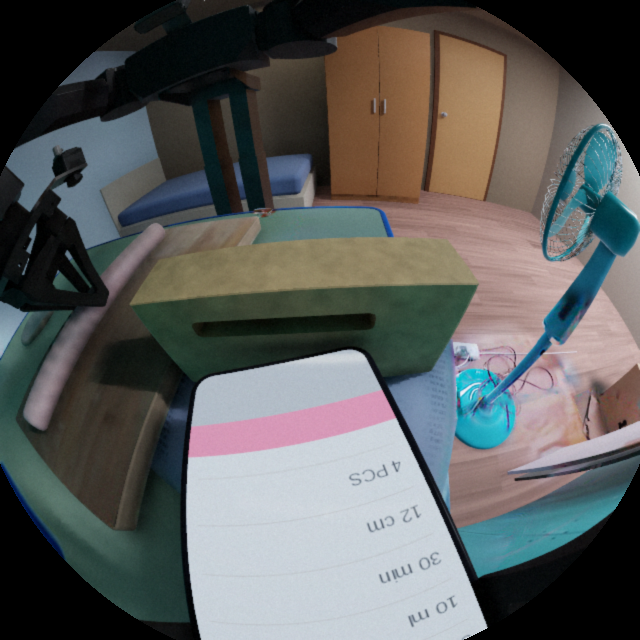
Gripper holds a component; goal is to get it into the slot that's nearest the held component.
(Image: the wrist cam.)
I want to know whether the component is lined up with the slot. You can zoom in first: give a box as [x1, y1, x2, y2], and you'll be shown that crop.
[110, 250, 500, 640]
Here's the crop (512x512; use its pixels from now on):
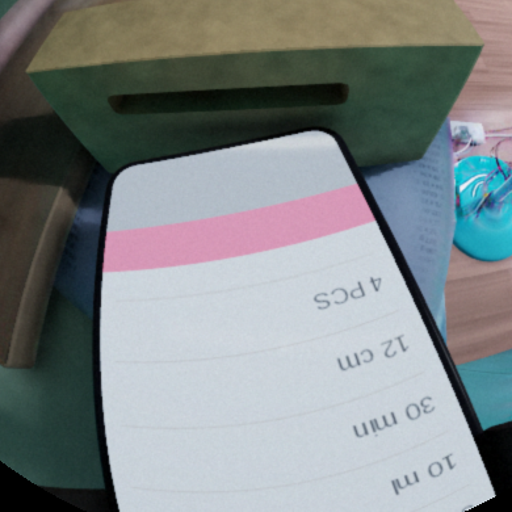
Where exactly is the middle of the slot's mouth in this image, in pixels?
(221, 100)
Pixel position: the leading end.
(222, 151)
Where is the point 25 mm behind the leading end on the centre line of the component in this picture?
(231, 216)
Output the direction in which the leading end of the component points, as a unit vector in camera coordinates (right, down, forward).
[-0.21, -0.58, 0.79]
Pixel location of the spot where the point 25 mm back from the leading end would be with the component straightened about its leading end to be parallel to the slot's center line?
(217, 225)
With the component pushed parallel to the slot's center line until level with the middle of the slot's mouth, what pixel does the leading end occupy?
(224, 127)
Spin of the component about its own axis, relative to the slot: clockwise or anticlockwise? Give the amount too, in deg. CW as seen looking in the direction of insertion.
0.4° anticlockwise
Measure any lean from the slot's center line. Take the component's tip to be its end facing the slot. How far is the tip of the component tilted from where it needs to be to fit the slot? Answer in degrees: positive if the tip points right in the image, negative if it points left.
-8.3°
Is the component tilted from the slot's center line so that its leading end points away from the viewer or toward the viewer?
Away
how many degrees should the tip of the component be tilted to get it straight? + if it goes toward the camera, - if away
+14.3°
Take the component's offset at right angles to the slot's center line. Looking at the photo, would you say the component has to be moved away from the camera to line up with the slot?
No
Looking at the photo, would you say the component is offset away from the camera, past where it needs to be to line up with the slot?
Yes
